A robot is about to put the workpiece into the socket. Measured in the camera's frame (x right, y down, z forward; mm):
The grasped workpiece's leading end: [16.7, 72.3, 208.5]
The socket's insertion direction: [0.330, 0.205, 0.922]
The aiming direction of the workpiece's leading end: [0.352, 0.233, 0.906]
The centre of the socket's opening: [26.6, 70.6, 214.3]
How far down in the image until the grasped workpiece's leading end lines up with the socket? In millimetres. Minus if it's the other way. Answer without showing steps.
-3
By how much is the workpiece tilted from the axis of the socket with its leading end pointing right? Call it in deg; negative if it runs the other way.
1
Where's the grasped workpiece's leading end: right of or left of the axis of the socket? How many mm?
left, 8 mm
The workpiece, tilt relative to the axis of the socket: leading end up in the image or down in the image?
down
